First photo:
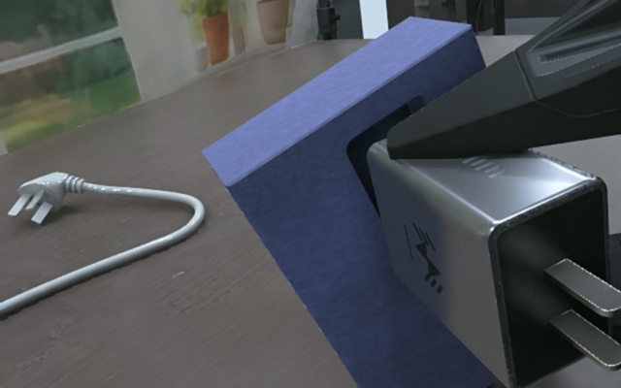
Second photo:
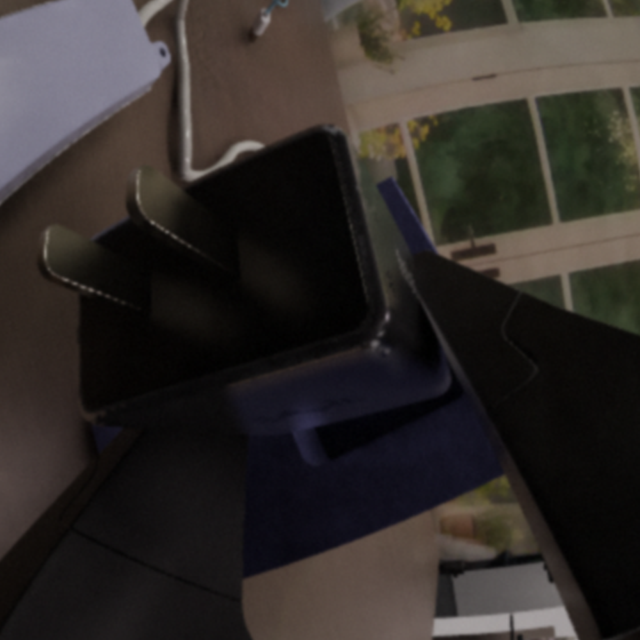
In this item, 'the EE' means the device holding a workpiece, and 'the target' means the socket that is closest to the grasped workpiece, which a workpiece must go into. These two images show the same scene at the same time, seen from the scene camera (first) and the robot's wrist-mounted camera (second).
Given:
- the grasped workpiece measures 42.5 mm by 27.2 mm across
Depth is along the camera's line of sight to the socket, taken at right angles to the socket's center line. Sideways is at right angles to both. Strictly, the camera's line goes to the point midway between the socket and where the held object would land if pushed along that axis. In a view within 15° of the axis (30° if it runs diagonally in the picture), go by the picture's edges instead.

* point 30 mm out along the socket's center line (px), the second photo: (315, 361)
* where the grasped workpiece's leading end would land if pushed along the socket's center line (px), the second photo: (359, 364)
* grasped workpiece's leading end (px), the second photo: (342, 355)
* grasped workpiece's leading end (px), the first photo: (423, 198)

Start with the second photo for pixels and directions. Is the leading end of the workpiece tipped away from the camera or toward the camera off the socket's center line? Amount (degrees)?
toward, 1°

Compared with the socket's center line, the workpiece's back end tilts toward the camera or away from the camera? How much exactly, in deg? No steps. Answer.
away, 1°
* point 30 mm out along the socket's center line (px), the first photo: (473, 215)

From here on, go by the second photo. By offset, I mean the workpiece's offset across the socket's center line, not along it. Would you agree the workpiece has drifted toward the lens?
No

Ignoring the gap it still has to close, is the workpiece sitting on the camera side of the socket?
No
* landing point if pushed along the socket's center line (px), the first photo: (401, 183)

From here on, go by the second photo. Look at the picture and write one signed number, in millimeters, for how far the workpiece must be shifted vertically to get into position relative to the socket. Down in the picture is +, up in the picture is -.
+3.1 mm

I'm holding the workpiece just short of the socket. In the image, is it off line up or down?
up
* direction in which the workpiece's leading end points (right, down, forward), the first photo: [-0.34, -0.35, 0.87]
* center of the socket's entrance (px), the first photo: (412, 179)

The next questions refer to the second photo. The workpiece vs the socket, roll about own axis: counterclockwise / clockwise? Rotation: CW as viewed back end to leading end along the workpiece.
clockwise
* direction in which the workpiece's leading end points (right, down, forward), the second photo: [0.27, 0.21, 0.94]

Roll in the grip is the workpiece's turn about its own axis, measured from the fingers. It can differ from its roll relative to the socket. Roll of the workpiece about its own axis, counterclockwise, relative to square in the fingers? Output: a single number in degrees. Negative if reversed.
-5
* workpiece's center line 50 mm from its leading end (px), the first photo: (550, 288)
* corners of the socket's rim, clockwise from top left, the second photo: (266, 368), (417, 287), (471, 392), (308, 470)
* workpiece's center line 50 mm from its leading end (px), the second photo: (197, 280)
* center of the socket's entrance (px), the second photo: (362, 380)

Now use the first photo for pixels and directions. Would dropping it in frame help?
No

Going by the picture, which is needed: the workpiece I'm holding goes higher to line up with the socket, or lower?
higher
